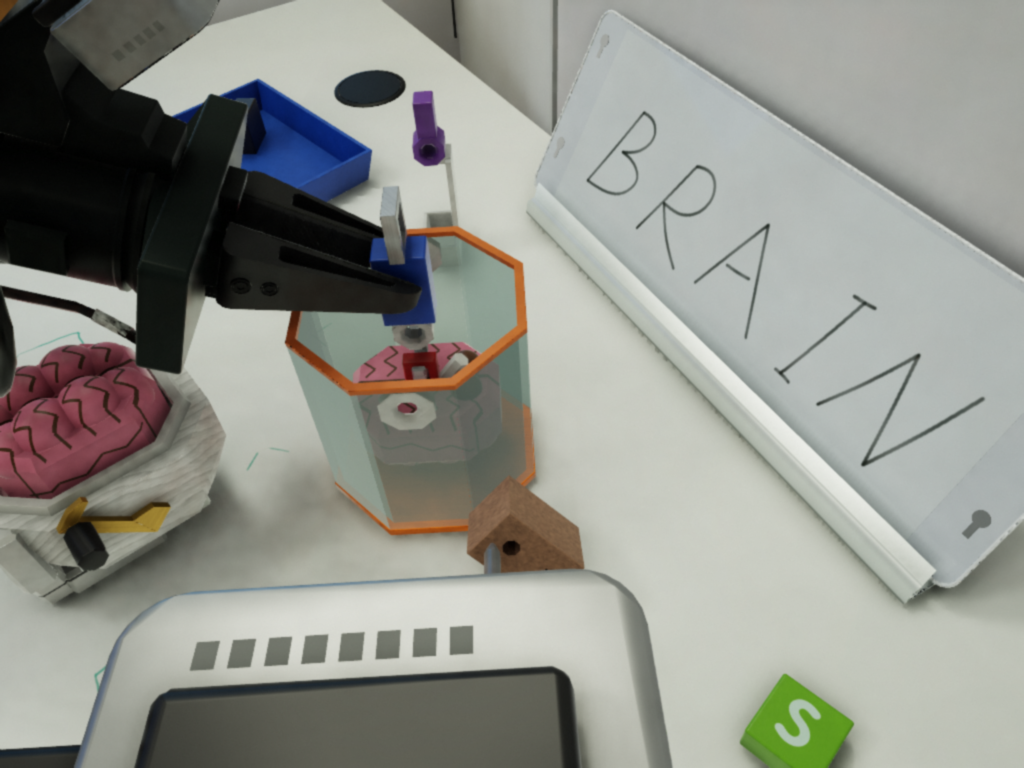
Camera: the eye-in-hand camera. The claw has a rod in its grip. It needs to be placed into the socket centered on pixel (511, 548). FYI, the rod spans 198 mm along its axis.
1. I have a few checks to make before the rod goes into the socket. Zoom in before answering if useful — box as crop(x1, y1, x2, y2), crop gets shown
crop(440, 470, 560, 590)
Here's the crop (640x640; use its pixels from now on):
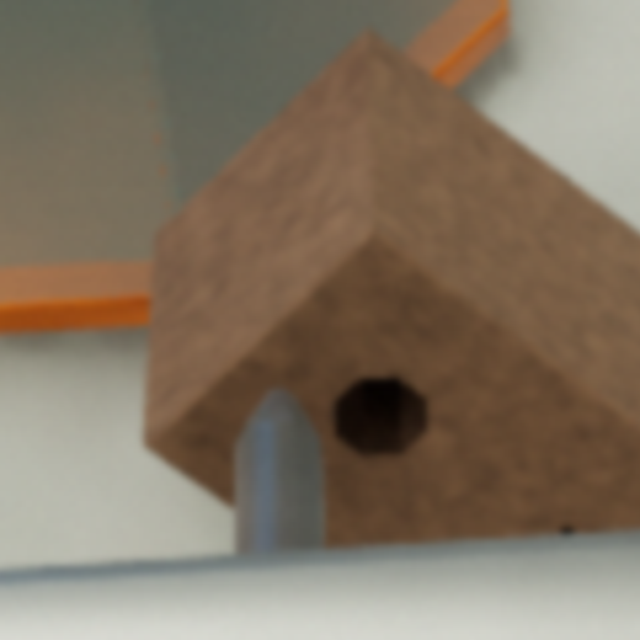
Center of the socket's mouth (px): (380, 416)
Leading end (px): (278, 398)
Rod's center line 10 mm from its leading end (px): (279, 480)
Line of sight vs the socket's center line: 37°
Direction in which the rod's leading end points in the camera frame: [-0.03, -0.39, 0.92]
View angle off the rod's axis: 34°
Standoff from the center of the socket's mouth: 9 mm
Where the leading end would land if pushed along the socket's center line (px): (279, 328)

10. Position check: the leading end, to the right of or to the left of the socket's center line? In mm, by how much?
7 mm left

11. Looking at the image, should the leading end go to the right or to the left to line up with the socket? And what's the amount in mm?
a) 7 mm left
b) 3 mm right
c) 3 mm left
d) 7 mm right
d

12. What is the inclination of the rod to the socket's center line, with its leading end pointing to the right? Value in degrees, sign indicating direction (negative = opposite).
-1

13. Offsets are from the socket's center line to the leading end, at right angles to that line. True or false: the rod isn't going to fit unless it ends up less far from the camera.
False

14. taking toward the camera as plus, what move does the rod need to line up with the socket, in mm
-8 mm
